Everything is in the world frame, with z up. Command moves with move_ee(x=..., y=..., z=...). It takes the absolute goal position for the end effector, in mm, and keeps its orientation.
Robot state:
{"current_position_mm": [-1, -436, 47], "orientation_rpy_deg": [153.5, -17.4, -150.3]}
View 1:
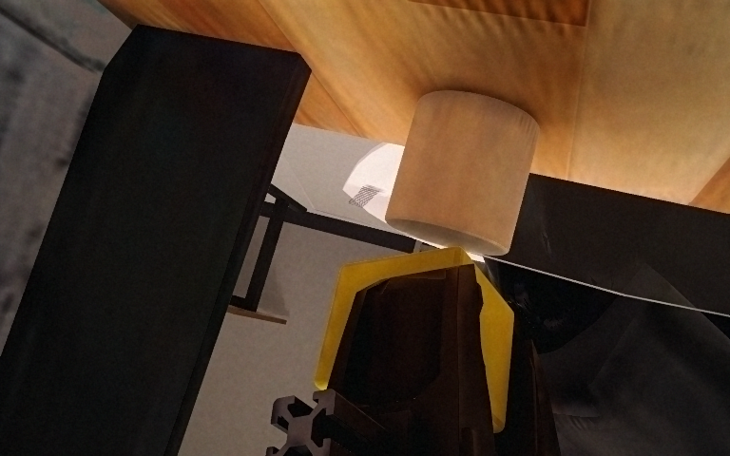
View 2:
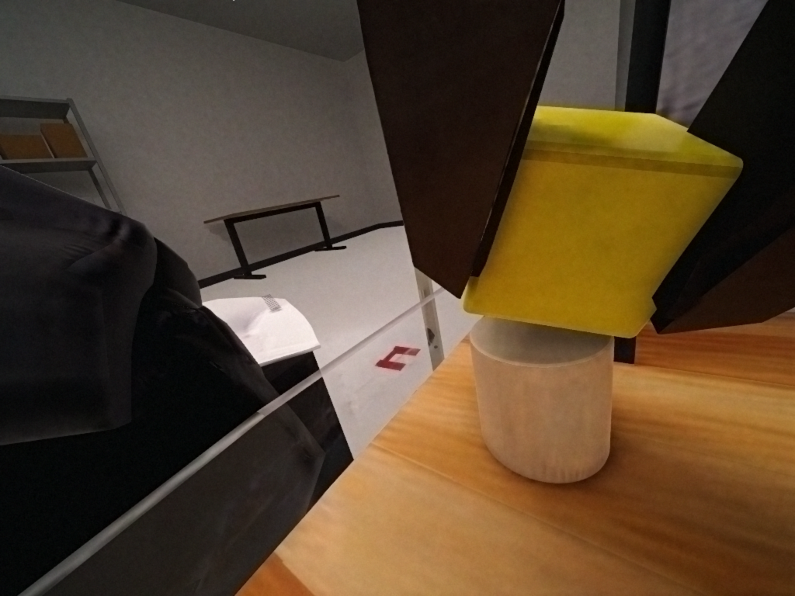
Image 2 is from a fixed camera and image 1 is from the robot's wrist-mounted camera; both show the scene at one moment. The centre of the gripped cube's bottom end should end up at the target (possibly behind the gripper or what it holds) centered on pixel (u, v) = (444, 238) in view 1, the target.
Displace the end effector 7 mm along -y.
move_ee(x=-1, y=-443, z=47)
